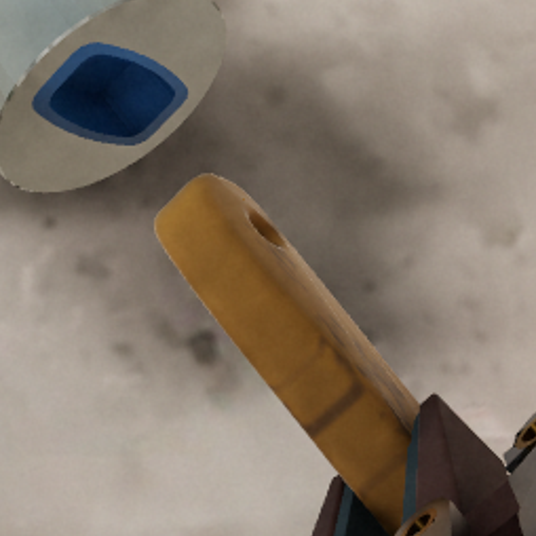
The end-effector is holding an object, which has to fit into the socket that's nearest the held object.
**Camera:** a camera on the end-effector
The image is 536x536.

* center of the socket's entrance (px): (116, 98)
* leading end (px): (193, 198)
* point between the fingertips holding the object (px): (417, 479)
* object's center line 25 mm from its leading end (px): (259, 284)
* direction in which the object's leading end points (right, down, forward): [-0.58, -0.70, 0.42]
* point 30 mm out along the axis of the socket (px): (188, 191)
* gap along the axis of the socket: 32.1 mm
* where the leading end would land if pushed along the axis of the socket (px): (115, 98)

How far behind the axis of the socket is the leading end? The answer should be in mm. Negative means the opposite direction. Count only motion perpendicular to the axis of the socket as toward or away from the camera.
-0.2

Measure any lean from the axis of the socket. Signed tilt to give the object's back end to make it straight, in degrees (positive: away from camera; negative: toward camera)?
+3°
